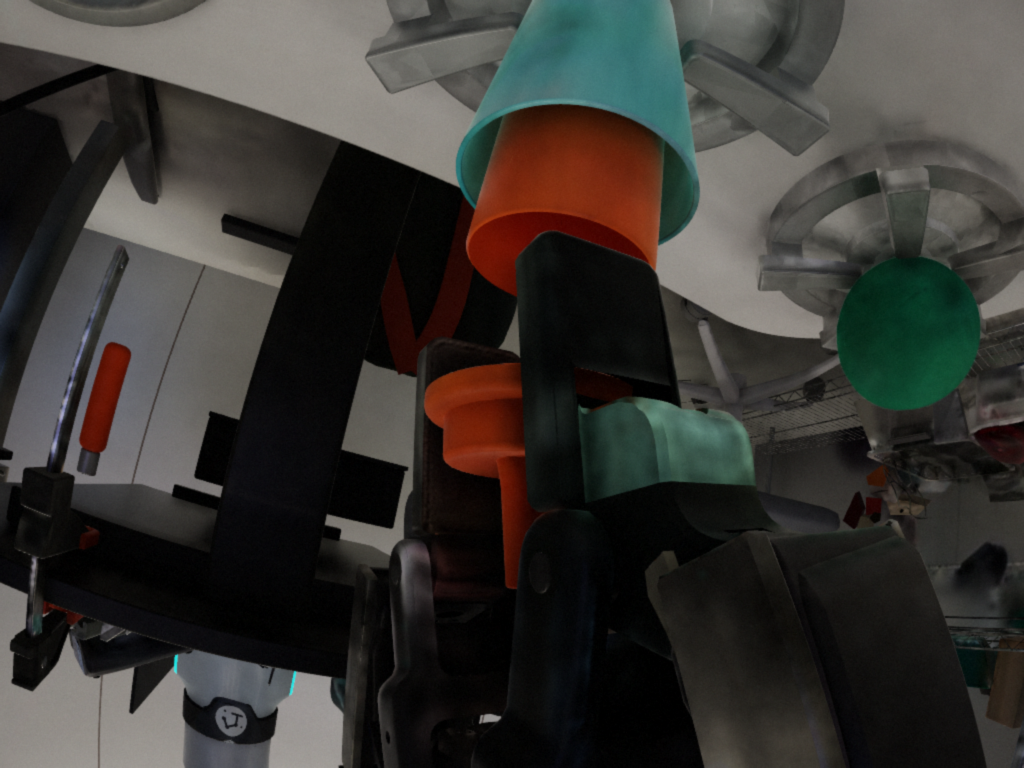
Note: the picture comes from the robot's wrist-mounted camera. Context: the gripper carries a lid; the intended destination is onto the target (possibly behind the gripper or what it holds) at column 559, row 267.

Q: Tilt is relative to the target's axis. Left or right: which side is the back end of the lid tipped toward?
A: Right
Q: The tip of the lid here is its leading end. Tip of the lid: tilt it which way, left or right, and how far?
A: 8° to the right
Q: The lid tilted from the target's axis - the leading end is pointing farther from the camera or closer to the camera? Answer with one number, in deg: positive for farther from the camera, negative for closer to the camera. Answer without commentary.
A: 2
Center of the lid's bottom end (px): (533, 402)
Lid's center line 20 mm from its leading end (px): (528, 525)
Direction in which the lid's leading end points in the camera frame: [0.05, -0.94, 0.33]
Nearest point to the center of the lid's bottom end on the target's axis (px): (535, 403)
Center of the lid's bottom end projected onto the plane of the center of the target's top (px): (557, 266)
